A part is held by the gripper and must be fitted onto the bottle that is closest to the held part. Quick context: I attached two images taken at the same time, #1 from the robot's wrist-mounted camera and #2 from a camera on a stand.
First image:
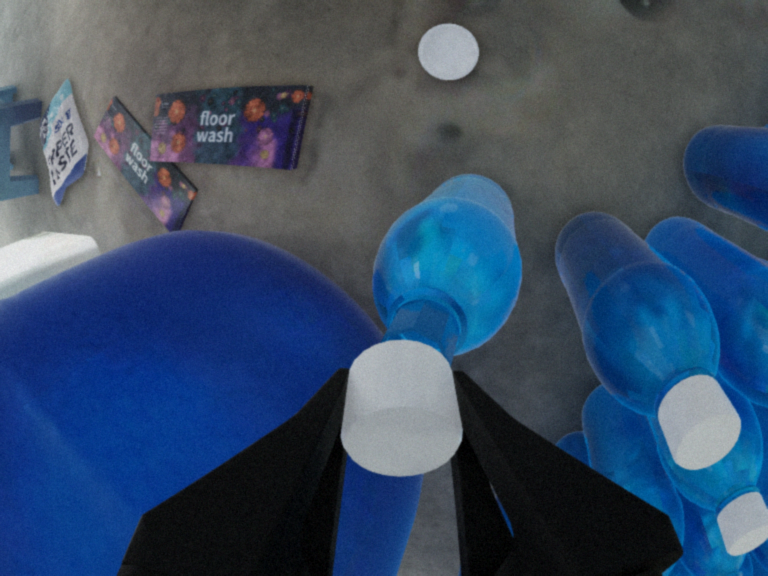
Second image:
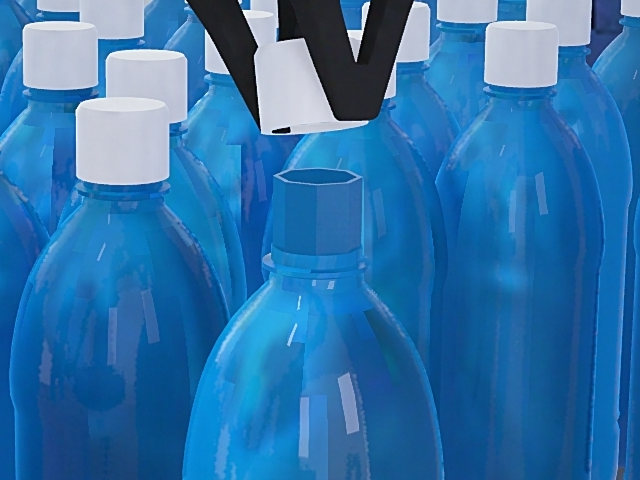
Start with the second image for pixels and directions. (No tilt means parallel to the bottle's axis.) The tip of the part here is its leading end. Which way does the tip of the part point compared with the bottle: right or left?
Right
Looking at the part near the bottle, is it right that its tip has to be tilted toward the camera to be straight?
No
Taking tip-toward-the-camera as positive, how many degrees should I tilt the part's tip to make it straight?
-16 degrees
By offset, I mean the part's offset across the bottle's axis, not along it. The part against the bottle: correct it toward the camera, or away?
away
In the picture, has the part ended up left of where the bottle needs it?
Yes
